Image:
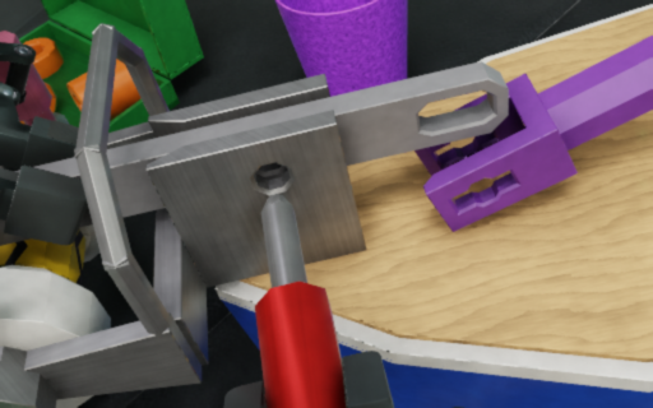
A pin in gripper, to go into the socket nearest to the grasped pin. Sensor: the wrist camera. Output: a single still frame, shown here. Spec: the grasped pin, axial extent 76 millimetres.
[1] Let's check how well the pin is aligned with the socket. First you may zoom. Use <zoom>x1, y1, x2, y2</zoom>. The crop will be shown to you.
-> <zoom>210, 120, 380, 290</zoom>
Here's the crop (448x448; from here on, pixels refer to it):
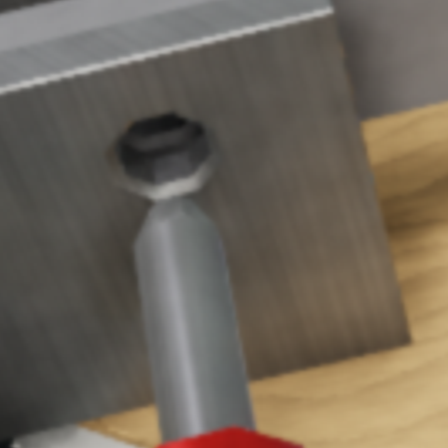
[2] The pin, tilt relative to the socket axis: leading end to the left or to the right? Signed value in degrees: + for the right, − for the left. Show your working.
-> Leading end at [172, 210]
20 mm back along its center line: [198, 368]
If it were straight, that would be at [191, 367]
The difference has a component of 6.5 px to the right
At about 11.22 px/mm, that's 6.5 / 11.22 = 0.6 mm
Its tail end leans asin(0.6 / 20) = 2° that way, so its leading end points to the left
Answer: -2
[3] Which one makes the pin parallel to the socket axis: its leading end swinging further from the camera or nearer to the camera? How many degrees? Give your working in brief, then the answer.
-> If it were straight, the pin would be seen about 45° from end-on
It's seen about 46° from end-on
Its tail end leans 46 - 45 = 1° further from the camera, so its leading end points nearer to the camera
Answer: 1 deg further
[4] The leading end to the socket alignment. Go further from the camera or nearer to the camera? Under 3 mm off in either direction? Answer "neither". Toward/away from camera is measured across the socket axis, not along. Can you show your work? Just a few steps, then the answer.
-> Leading end at [172, 210], socket at [164, 155]
Gap along the axis ≈ 9.5 mm
Pushed straight in, it lands at [164, 143]
Its miss has a component of 12.6 px nearer to the camera
Scale that way ≈ 7.27 px/mm
Offset = 12.6 / 7.27 = 1.7 mm
Answer: neither
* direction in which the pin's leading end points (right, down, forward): [-0.16, -0.71, 0.68]
